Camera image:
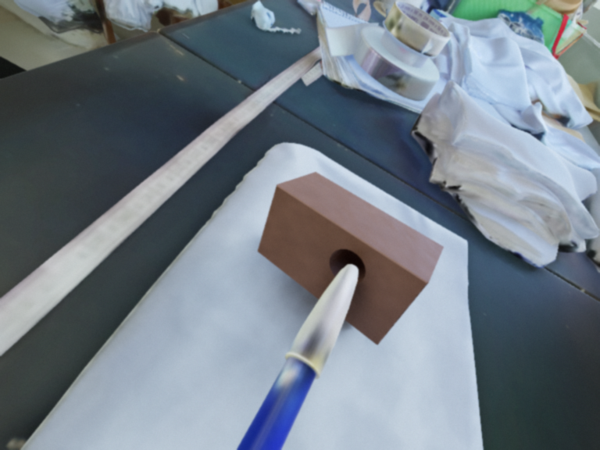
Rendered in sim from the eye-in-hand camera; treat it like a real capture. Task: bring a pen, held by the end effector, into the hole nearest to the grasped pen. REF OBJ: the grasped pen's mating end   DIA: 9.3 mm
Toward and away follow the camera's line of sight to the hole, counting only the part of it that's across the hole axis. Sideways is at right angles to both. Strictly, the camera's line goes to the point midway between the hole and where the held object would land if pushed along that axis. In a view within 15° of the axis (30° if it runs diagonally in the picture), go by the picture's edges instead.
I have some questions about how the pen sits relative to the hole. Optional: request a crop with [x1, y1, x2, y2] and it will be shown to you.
[240, 190, 400, 350]
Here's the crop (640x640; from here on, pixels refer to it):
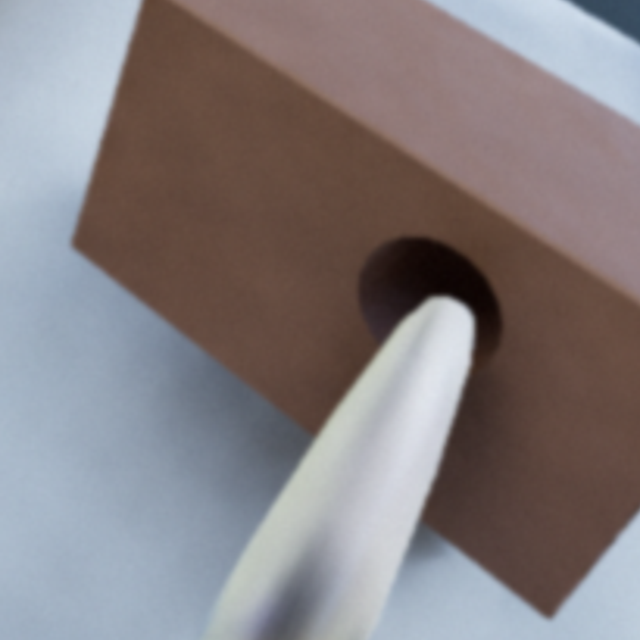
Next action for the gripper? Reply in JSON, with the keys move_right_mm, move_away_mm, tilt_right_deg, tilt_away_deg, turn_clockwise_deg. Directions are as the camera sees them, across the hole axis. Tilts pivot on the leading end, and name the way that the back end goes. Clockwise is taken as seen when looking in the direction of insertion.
{"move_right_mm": -1.6, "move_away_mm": 4.2, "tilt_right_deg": -12, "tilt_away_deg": -13, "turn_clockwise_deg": 0}
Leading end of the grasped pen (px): (451, 311)
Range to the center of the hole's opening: 10.1 cm
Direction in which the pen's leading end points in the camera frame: [0.48, -0.59, 0.65]
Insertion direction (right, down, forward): [0.56, -0.32, 0.77]
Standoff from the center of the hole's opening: 3.4 mm
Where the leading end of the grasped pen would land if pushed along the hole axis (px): (467, 294)
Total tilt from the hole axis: 18°
